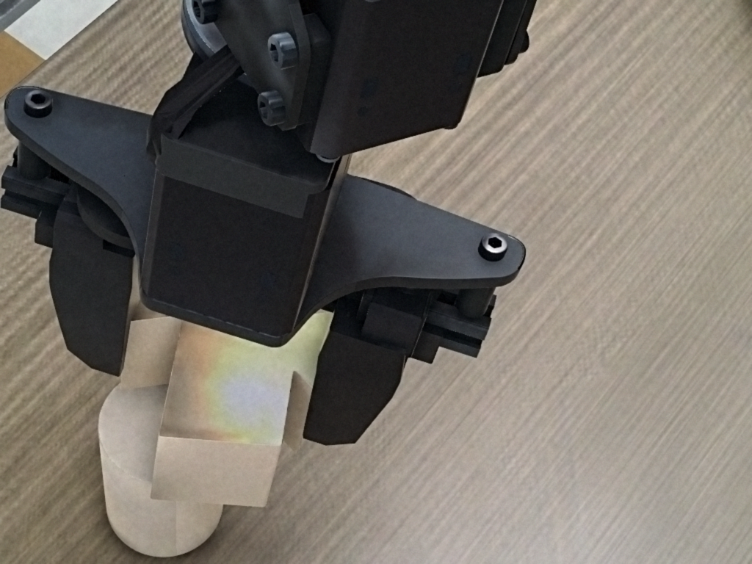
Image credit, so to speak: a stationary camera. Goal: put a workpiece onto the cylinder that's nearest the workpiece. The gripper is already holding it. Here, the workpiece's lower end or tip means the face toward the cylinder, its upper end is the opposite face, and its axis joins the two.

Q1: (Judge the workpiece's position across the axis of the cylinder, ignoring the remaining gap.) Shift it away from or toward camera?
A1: Toward
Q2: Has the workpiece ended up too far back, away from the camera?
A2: Yes
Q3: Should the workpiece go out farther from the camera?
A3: No
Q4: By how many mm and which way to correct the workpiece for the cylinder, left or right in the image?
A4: 14 mm left
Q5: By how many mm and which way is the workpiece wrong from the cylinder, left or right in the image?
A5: 14 mm right
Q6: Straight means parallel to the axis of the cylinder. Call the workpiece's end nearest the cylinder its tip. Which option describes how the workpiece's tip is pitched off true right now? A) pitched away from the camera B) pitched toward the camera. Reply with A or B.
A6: B
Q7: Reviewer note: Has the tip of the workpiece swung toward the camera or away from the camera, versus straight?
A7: The tip has swung 2° toward the camera.
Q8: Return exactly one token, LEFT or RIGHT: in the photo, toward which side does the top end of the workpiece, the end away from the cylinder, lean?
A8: RIGHT
